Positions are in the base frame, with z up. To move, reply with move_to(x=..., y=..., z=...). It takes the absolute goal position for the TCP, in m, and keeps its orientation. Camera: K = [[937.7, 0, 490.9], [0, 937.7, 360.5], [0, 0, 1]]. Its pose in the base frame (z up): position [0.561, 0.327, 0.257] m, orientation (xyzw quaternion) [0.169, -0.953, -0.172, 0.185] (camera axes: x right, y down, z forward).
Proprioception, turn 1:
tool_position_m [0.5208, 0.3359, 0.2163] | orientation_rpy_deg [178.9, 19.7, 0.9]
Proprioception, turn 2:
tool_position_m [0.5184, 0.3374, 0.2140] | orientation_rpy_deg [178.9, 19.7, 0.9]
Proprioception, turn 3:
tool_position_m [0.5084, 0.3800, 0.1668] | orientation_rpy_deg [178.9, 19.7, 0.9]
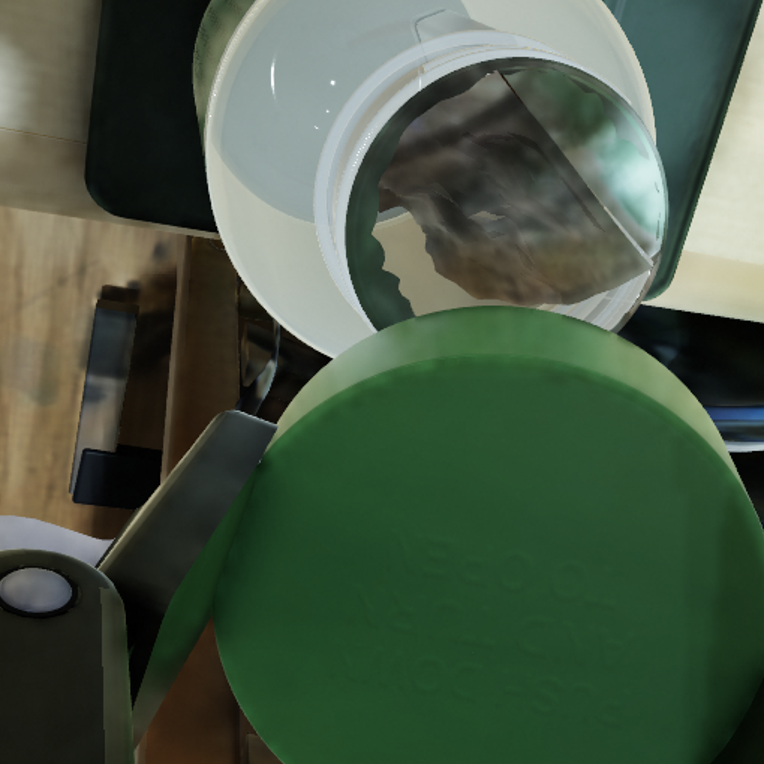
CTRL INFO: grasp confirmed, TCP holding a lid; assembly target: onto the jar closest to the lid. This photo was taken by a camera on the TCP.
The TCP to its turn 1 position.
move_to(x=0.5208, y=0.3359, z=0.2163)
